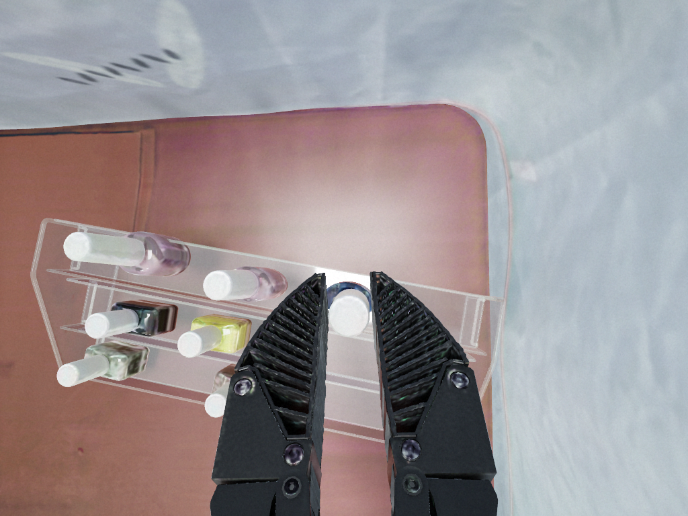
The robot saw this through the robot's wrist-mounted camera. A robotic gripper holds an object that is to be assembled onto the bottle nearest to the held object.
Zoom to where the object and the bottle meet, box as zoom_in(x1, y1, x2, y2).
zoom_in(320, 260, 420, 360)
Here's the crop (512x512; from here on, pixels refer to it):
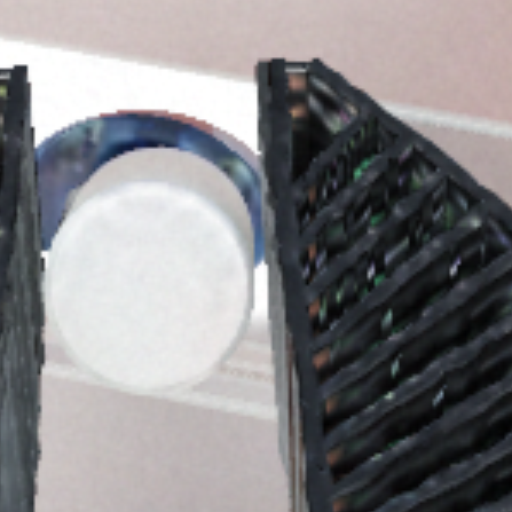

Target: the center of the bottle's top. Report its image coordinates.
(121, 235)

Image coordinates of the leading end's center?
(159, 240)

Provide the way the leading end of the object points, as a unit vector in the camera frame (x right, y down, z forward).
[0.04, 0.06, 1.00]

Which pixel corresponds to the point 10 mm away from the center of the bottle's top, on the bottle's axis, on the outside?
(114, 244)

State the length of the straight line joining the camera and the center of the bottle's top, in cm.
17.9 cm

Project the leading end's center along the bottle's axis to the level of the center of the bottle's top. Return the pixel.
(162, 236)

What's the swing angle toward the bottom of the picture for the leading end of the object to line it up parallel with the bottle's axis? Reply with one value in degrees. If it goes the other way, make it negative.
-0.2

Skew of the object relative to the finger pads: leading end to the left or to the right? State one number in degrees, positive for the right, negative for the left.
0.0

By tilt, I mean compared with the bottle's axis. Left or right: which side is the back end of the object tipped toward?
Right
